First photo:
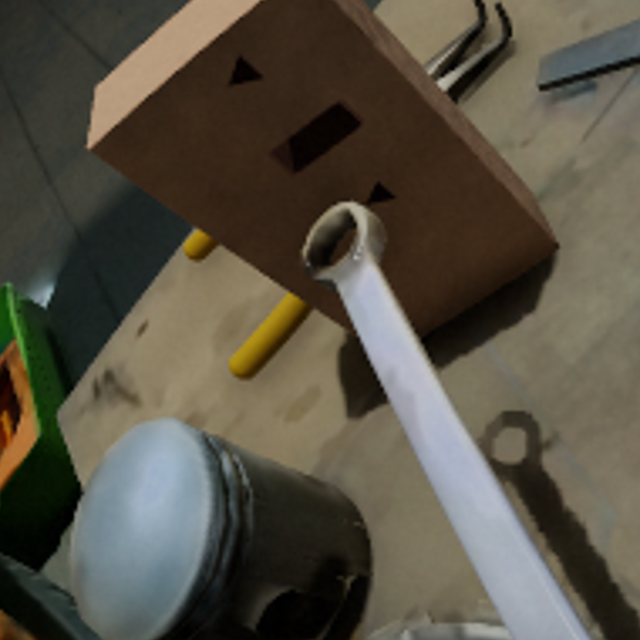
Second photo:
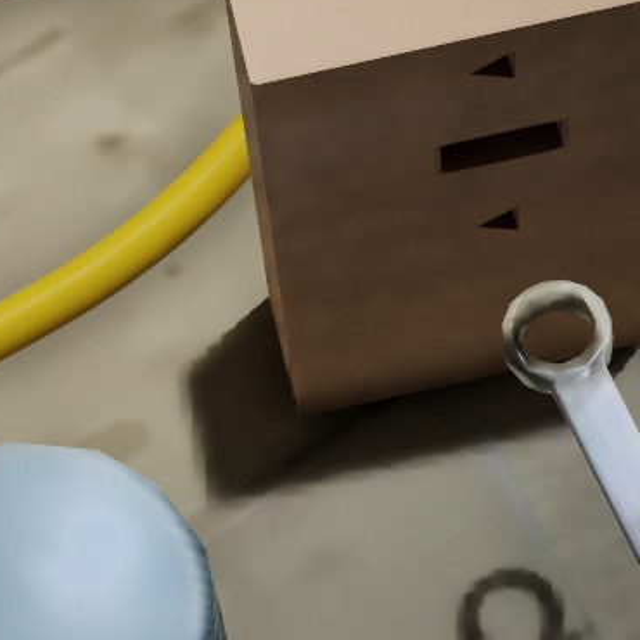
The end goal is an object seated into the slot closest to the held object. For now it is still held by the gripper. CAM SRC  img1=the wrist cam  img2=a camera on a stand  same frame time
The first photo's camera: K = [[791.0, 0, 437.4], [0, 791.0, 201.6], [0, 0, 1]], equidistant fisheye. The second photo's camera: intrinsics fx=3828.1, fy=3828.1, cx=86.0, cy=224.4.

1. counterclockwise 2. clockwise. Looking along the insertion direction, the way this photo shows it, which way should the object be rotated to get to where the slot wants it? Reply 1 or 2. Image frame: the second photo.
2
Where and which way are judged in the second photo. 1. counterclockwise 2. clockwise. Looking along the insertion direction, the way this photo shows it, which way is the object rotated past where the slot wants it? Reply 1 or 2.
1
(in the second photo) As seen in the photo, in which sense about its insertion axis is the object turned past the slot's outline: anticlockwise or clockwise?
anticlockwise
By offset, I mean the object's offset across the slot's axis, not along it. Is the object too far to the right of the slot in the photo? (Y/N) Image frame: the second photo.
N
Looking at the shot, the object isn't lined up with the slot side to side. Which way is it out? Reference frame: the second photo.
Left
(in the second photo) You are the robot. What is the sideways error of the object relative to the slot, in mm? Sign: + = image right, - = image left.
-1.0 mm
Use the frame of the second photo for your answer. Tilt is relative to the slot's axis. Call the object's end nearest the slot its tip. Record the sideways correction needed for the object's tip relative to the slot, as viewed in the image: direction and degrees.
Right, 10°
